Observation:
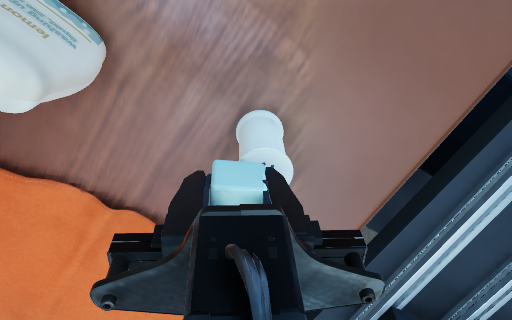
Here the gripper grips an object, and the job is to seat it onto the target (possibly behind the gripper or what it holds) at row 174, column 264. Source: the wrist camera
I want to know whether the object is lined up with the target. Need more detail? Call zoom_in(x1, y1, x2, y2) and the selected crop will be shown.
zoom_in(110, 100, 290, 280)
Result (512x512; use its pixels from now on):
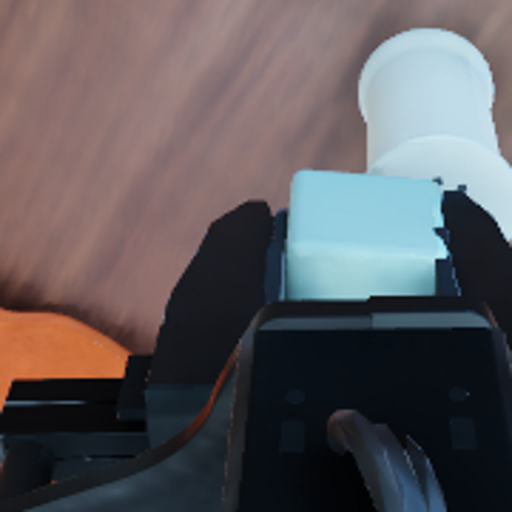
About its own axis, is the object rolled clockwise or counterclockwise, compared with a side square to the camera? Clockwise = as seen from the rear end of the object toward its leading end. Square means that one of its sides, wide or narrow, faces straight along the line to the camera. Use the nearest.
clockwise
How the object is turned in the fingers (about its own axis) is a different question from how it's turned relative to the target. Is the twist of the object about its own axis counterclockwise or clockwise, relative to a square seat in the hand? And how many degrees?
clockwise, 5°
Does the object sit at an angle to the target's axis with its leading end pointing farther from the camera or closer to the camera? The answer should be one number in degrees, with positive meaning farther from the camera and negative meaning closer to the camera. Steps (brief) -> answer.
Leading end at [360, 233]
10 mm back along its center line: [361, 265]
If it were straight, that would be at [360, 266]
The difference has a component of 0.4 px closer to the camera
At about 5.04 px/mm, that's 0.4 / 5.04 = 0.1 mm
Its rear end leans asin(0.1 / 10) = 1° that way, so its leading end points farther from the camera
So: 1
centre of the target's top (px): [439, 211]
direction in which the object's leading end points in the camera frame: [-0.06, -0.49, 0.87]
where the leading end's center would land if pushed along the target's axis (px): [360, 212]
